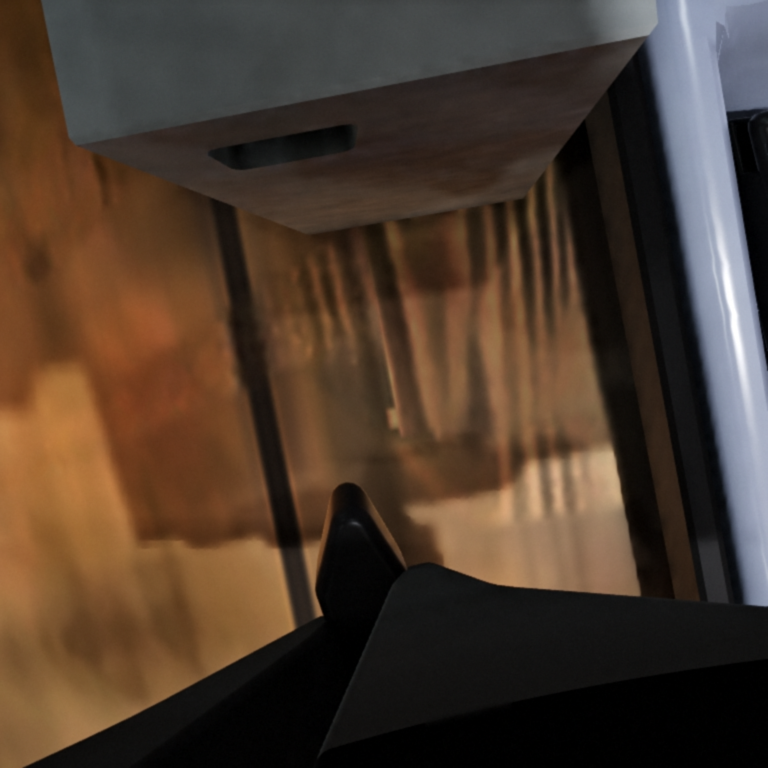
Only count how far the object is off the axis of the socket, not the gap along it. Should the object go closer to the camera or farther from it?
Farther
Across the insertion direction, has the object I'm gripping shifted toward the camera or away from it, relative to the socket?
It has shifted toward the camera.
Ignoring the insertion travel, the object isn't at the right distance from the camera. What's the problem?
It's too close to the camera.
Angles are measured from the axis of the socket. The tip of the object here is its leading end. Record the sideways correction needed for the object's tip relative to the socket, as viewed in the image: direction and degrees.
Right, 3.4°
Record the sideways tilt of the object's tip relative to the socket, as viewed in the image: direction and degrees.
Left, 3.4°
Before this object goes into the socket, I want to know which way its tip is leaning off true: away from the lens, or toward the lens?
Toward the lens
